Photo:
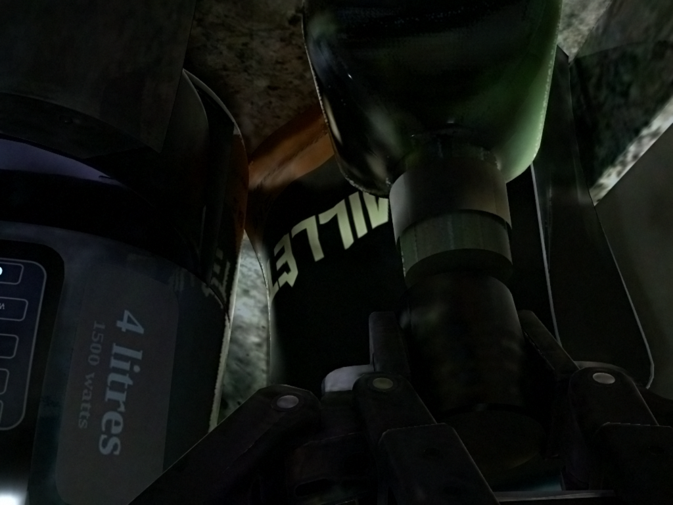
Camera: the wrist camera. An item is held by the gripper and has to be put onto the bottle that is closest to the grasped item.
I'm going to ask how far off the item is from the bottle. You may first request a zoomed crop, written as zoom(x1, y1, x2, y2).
zoom(250, 155, 600, 505)
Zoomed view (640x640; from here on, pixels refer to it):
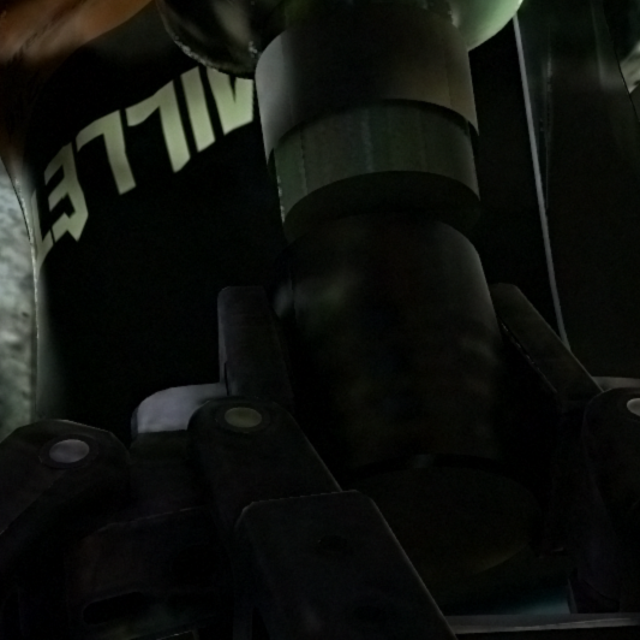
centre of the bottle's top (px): (381, 221)
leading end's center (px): (371, 286)
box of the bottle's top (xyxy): [283, 170, 480, 265]
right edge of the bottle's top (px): (482, 209)
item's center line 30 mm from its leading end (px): (406, 475)
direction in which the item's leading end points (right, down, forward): [-0.01, -0.71, 0.71]
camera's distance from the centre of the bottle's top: 16.4 cm
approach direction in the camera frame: [-0.02, -0.86, 0.51]
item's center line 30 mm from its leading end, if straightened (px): (398, 499)
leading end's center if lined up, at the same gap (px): (387, 267)
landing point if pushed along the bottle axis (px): (365, 241)
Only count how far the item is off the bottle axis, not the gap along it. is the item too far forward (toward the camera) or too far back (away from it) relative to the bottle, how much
too far back, 6 mm
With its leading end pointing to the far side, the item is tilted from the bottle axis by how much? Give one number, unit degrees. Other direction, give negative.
14
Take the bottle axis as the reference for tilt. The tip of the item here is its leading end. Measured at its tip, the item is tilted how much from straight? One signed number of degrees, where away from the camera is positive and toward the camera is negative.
+14°
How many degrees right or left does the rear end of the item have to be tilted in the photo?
3° left.
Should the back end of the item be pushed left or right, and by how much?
Left, 3°
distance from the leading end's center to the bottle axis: 6 mm
